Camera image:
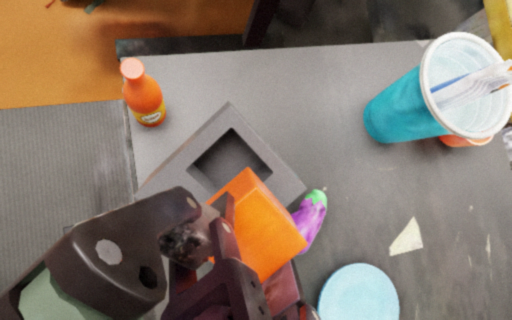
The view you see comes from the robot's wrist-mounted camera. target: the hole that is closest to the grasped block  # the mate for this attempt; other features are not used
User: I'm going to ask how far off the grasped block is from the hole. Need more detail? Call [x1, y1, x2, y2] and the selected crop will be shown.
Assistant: [110, 80, 320, 290]
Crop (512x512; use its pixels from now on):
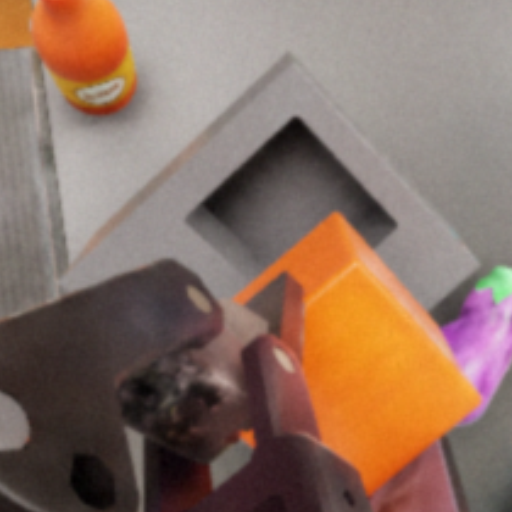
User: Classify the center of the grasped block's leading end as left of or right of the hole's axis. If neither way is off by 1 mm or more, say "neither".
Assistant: Right
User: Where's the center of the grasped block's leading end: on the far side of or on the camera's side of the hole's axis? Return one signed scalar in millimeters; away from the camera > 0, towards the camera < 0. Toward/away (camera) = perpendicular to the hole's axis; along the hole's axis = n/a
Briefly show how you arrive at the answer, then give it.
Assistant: Leading end at (328, 321), hole at (293, 222)
Gap along the axis ≈ 25.6 mm
Pushed straight in, it lands at (322, 286)
Its miss has a component of 67.3 px away from the camera
Scale that way ≈ 3.02 px/mm
Offset = 67.3 / 3.02 = 22.3 mm
Answer: 22.3
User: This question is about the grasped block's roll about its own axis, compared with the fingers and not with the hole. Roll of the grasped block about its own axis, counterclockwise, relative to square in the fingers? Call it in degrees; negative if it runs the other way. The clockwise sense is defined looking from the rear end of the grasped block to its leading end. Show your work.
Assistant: Across its leading end, its midline runs from (266, 373) to (390, 269)
Square in the fingers, that would run from (267, 374) to (389, 268)
So it's rolled about 1° clockwise
Answer: -1
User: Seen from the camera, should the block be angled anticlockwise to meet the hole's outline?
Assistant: Yes
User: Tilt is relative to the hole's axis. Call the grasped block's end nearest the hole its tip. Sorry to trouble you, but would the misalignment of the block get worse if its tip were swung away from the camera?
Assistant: Yes
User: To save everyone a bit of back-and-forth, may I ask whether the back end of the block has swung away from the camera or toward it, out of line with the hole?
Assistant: Toward
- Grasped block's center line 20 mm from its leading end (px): (334, 351)
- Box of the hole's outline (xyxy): [182, 114, 400, 322]
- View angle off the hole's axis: 18 degrees
